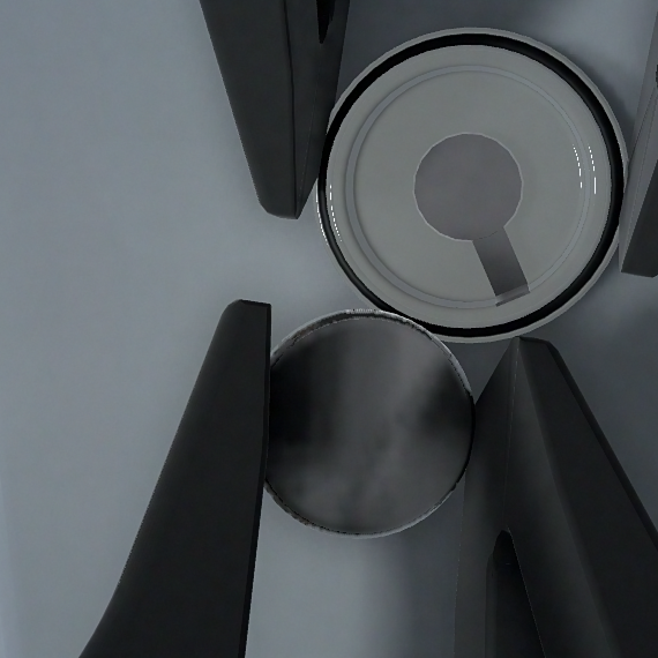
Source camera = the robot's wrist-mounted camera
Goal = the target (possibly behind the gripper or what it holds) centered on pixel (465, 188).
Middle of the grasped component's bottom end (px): (358, 419)
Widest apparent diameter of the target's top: 288 px
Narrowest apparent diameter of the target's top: 282 px
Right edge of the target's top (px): (612, 188)
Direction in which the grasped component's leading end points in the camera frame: [-0.08, -0.09, 0.99]
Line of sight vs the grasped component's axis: 14°
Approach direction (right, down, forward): [0.17, -0.10, 0.98]
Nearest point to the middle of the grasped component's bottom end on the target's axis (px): (464, 189)
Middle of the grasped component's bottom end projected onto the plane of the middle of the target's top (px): (362, 411)

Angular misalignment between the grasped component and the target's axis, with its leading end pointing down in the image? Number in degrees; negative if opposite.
+1

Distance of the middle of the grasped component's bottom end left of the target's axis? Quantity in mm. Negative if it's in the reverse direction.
+9.0

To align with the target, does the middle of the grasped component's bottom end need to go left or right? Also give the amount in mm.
Right, 9.0 mm

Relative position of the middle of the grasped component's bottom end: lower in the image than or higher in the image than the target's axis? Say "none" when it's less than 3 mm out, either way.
Lower

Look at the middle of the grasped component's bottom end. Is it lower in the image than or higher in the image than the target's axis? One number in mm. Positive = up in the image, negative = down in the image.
-20.4

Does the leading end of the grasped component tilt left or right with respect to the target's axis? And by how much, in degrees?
Left, 14°

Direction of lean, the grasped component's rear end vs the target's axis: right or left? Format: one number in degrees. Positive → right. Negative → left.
+14
